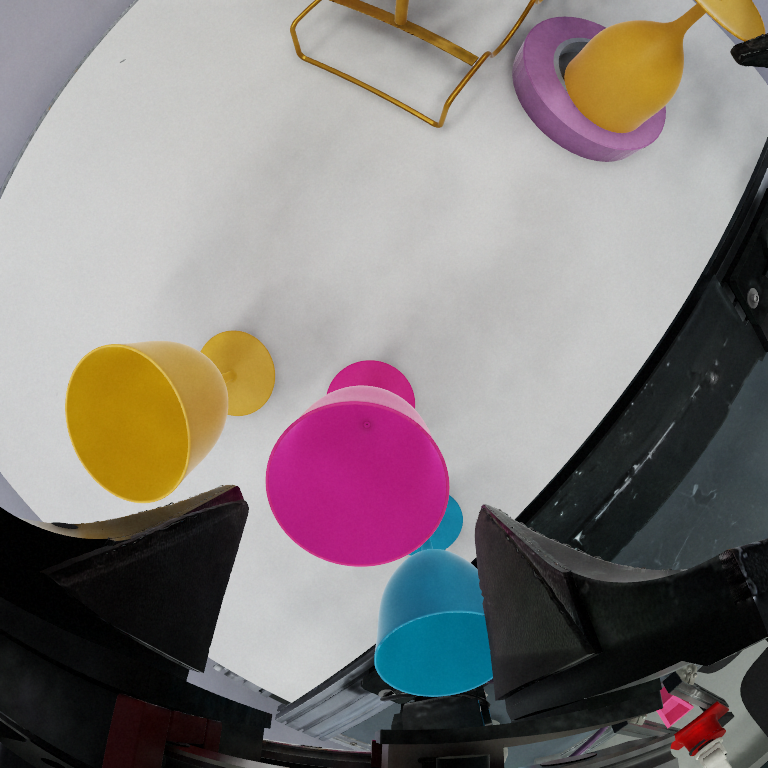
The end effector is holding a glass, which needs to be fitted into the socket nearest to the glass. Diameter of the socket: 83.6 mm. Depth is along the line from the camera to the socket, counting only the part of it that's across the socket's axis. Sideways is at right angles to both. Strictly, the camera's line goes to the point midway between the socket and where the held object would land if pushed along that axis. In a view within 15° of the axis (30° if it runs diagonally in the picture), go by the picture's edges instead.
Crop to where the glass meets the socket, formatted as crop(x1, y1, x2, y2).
crop(500, 0, 720, 220)
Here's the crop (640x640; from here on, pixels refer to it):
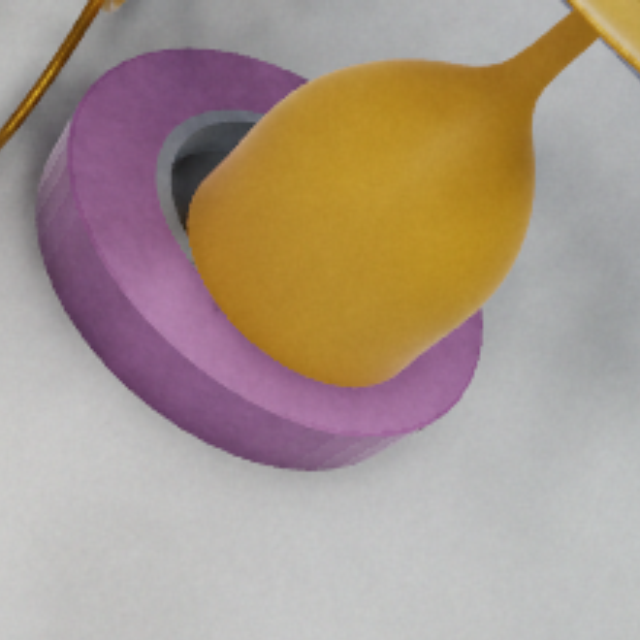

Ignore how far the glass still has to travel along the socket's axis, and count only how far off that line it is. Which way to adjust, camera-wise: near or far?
Far.

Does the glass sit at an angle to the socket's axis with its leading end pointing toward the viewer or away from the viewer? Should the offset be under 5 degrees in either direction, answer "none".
none

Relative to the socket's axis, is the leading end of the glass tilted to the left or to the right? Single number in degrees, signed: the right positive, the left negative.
0
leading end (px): [308, 269]
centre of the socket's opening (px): [292, 225]
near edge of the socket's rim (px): [227, 286]
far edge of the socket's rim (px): [349, 172]
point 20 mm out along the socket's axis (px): [322, 195]
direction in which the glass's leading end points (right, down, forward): [0.02, -0.19, 0.98]
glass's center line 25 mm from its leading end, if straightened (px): [348, 234]
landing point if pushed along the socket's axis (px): [306, 272]
